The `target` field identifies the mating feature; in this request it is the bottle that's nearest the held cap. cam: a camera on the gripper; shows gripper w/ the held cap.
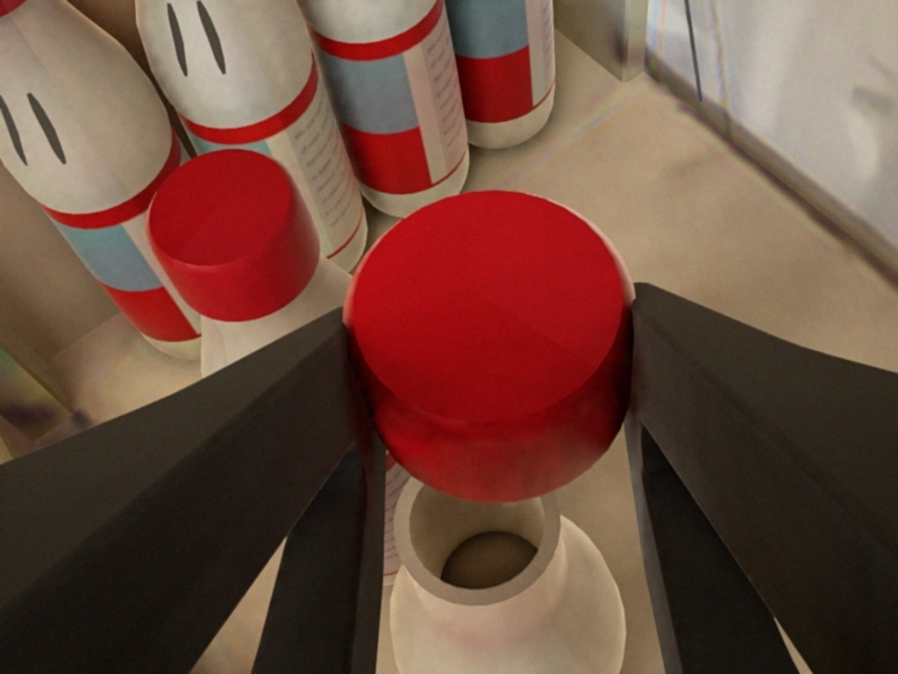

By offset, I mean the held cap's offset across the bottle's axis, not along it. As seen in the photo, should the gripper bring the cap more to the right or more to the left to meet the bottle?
It should bring it more to the left.

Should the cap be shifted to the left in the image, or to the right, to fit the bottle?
It should be shifted to the left.

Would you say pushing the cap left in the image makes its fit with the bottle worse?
No
